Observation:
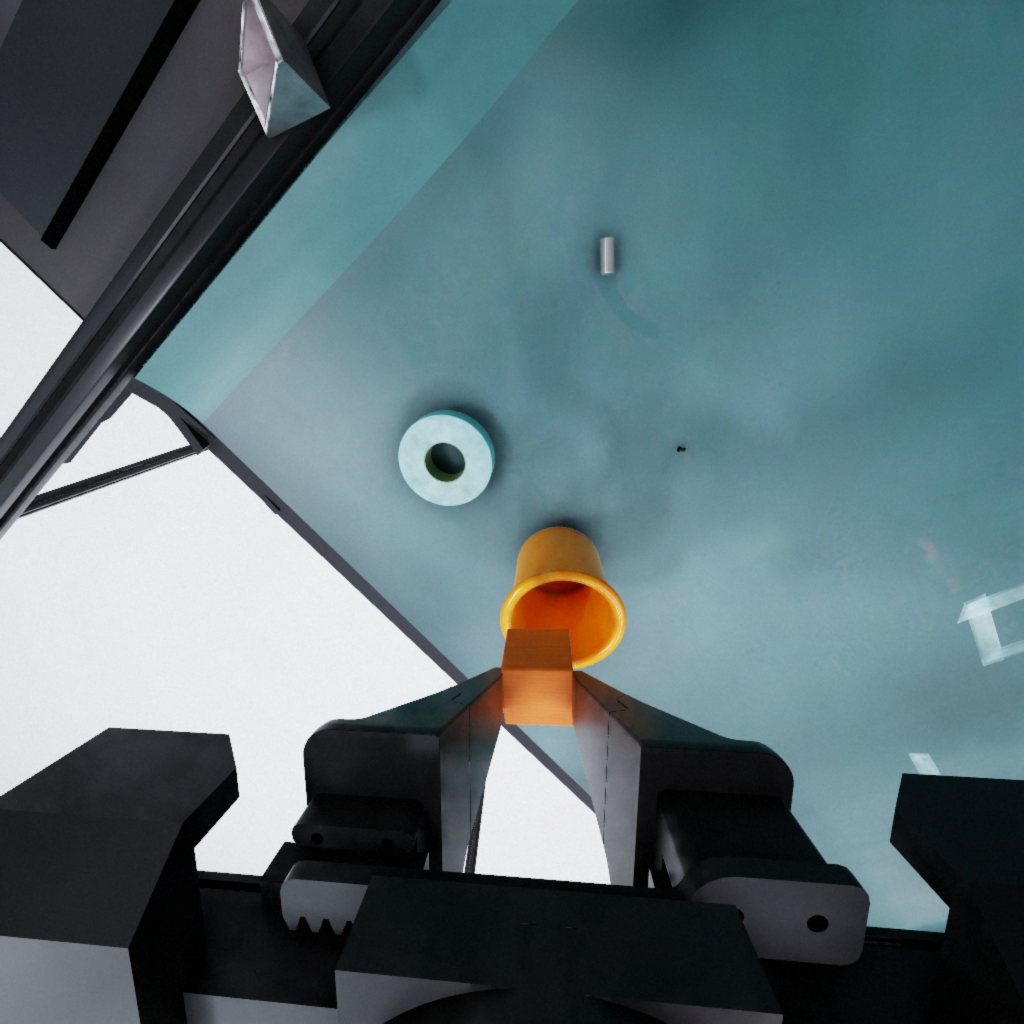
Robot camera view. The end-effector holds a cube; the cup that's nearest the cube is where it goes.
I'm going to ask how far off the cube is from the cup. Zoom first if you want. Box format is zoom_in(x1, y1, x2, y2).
zoom_in(410, 500, 700, 790)
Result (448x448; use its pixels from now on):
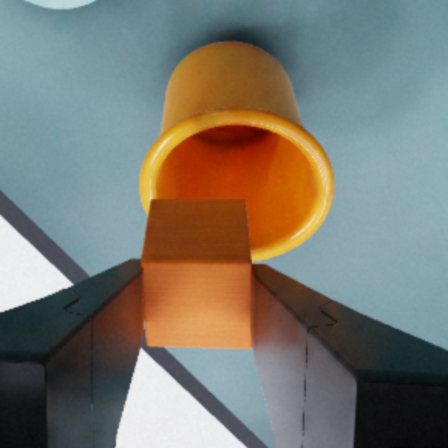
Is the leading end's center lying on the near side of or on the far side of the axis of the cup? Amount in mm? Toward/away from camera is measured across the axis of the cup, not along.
near side, 4.9 mm
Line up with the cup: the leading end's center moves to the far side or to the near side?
far side
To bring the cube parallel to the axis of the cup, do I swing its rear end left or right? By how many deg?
right, 1°
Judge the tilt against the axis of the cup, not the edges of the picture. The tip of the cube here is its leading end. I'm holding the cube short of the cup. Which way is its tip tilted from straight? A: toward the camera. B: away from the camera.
B
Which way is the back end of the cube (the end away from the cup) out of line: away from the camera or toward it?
Toward it
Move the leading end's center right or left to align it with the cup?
right
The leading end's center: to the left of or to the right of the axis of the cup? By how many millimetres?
left, 10.9 mm
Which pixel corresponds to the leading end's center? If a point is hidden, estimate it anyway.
[199, 237]
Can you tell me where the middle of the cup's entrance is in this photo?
[235, 194]
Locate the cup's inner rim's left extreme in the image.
[153, 194]
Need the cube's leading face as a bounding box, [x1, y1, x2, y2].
[150, 197, 247, 276]
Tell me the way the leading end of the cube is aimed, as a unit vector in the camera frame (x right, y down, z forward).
[0.09, -0.30, 0.95]
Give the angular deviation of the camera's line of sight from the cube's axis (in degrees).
37°
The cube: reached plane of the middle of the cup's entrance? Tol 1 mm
no
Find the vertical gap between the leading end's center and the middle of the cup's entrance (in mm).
22.8 mm
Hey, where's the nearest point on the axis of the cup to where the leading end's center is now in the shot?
[240, 250]
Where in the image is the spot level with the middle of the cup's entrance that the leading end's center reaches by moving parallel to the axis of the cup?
[199, 181]
